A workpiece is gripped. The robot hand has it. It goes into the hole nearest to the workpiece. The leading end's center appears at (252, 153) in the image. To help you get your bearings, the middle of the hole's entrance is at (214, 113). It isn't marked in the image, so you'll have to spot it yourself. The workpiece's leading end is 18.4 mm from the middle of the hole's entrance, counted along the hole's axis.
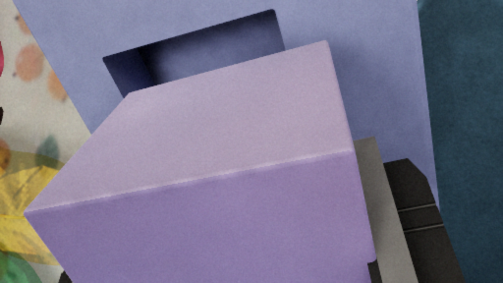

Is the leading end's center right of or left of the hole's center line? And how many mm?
right, 13.8 mm
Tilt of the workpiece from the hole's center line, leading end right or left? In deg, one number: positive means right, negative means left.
-1
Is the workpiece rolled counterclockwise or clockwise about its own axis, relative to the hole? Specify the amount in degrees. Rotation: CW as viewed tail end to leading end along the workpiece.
0 degrees
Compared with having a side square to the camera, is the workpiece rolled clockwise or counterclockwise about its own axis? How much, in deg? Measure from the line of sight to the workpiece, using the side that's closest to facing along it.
counterclockwise, 25 degrees
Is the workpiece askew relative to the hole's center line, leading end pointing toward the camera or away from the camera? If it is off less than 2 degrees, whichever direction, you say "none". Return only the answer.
away
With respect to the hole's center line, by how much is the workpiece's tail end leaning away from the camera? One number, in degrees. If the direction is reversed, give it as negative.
-3
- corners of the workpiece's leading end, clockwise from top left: (128, 92), (326, 38), (364, 208), (197, 238)
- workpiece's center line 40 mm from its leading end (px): (235, 260)
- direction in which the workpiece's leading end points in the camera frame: [0.08, -0.49, 0.87]
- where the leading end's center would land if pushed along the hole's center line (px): (258, 120)
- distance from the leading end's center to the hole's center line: 13.9 mm
